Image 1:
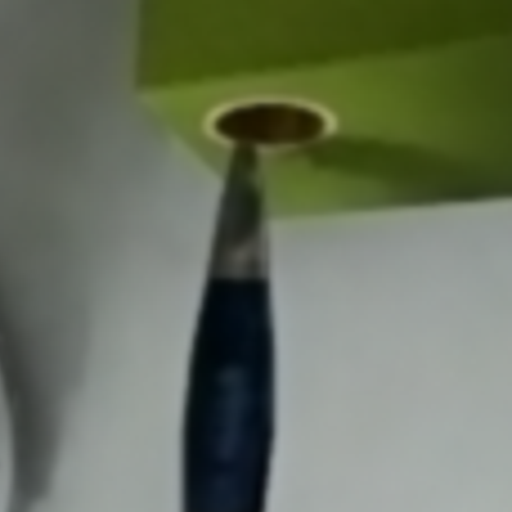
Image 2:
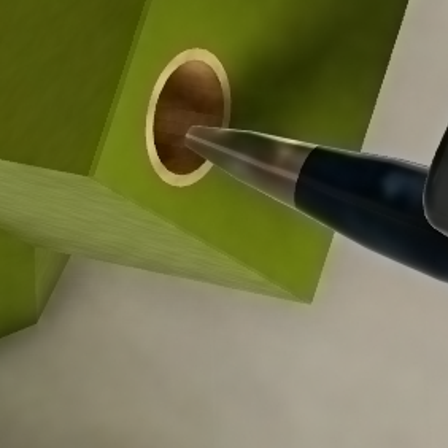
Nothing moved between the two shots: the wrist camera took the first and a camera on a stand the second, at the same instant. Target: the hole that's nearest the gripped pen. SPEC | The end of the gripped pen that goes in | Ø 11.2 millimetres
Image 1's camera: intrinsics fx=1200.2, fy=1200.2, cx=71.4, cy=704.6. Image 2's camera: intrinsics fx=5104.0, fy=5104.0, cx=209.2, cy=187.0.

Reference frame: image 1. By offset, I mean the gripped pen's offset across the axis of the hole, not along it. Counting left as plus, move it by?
-2.5 mm
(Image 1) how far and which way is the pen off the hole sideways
2.5 mm left
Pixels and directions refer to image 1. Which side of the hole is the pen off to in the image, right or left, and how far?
Left, 2.5 mm
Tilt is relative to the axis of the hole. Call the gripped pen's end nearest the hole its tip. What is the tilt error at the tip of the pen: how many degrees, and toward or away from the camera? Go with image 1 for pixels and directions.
15° toward the camera
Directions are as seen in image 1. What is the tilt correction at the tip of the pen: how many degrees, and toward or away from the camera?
15° away from the camera
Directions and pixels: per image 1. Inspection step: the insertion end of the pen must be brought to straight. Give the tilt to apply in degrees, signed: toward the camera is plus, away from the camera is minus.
-15°
